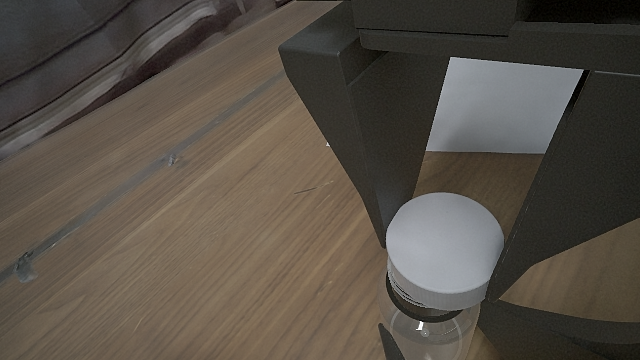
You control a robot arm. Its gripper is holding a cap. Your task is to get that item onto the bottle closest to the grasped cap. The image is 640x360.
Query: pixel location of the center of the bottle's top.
[427, 261]
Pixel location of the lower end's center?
[443, 262]
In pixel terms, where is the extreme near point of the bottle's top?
[424, 299]
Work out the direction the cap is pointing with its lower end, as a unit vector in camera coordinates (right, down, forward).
[0.30, 0.60, 0.74]
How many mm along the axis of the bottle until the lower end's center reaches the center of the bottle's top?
13 mm
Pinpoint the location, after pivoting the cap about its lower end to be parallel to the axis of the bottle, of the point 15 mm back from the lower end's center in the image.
[446, 238]
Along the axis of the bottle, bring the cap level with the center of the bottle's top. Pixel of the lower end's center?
[442, 280]
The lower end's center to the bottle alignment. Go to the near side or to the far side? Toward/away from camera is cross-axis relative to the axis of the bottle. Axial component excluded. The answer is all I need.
far side
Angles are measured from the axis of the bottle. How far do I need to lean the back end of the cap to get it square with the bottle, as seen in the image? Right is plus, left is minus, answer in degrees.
2.9°
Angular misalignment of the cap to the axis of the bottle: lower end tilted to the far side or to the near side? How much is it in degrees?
far side, 8.2°
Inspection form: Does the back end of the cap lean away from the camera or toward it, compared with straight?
The back end leans 8.2° toward the camera.
